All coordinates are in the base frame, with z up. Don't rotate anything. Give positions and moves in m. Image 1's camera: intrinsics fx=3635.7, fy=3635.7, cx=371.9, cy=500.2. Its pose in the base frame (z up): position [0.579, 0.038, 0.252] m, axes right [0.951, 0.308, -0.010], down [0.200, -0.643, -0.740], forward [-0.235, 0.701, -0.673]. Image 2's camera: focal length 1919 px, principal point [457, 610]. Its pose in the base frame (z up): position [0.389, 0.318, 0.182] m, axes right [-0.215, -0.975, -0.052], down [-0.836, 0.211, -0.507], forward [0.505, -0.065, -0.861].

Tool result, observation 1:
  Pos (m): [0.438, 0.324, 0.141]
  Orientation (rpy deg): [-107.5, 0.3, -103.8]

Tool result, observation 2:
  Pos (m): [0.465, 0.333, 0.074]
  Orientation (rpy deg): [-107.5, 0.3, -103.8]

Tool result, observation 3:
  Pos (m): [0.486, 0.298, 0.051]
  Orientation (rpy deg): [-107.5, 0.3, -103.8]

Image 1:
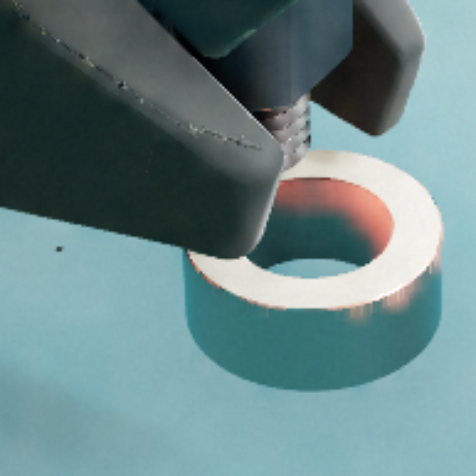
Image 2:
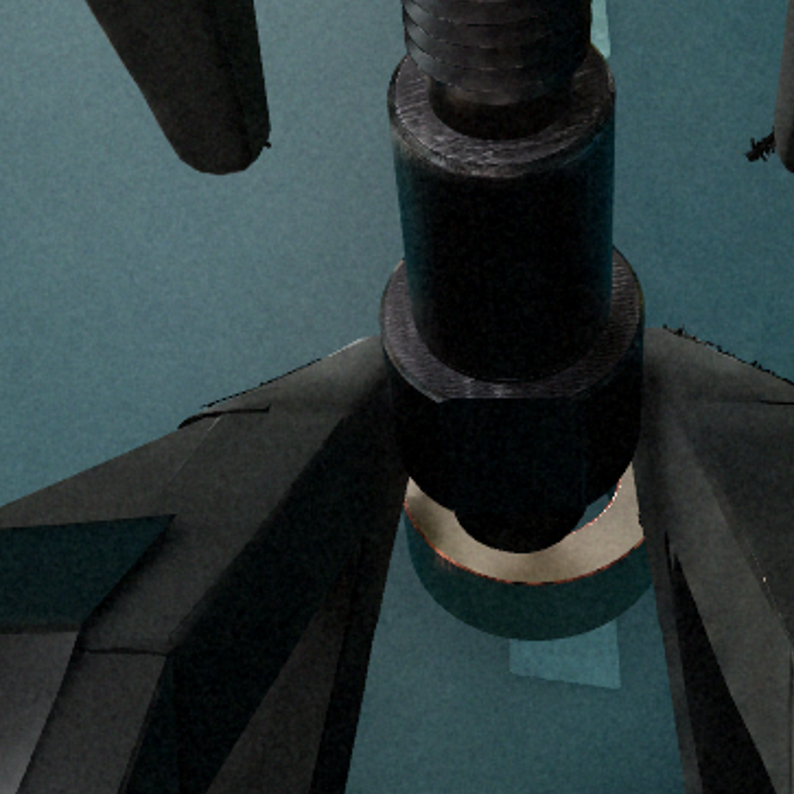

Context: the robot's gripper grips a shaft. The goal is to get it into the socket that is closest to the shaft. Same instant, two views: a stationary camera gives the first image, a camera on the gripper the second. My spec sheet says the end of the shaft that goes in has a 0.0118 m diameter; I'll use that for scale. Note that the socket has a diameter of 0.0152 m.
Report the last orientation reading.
[-107.5, 0.3, -103.8]

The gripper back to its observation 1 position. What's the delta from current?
[-0.048, 0.026, 0.090]

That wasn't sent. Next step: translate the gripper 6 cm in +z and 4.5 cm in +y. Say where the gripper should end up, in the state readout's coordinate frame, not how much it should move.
[0.486, 0.343, 0.111]

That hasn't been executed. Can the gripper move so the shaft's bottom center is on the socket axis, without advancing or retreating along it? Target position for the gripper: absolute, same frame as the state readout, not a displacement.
[0.493, 0.295, 0.051]
